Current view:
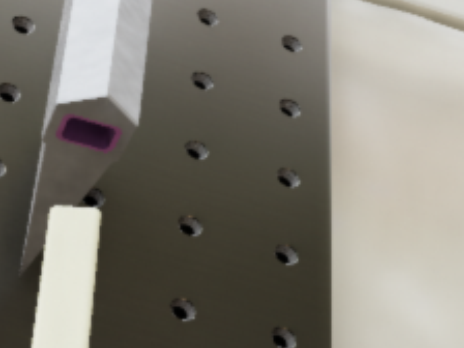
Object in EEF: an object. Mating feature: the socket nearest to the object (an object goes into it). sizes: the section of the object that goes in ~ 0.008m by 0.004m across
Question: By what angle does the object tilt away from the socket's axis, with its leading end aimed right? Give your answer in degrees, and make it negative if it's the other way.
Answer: -1
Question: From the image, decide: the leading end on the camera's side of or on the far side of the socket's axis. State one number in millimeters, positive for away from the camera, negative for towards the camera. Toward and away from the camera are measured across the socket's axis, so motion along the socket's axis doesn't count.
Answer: -8.5
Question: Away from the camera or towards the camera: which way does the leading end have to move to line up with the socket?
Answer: Away
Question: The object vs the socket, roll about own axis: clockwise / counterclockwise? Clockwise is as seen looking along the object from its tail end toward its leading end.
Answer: Counterclockwise
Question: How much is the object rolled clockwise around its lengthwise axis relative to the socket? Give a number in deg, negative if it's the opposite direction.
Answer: -15
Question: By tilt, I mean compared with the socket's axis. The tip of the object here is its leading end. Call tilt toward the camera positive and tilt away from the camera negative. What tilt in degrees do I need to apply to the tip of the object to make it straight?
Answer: +4°
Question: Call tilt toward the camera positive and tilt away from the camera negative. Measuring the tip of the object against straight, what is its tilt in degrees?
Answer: -4°
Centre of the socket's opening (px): (88, 133)
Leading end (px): (75, 213)
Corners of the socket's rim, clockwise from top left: (69, 116), (117, 129), (106, 150), (59, 137)
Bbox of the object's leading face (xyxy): [49, 203, 101, 224]
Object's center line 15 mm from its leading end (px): (67, 284)
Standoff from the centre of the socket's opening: 27.0 mm
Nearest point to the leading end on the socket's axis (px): (72, 250)
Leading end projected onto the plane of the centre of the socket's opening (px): (91, 94)
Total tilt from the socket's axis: 4°
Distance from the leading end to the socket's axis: 8.6 mm
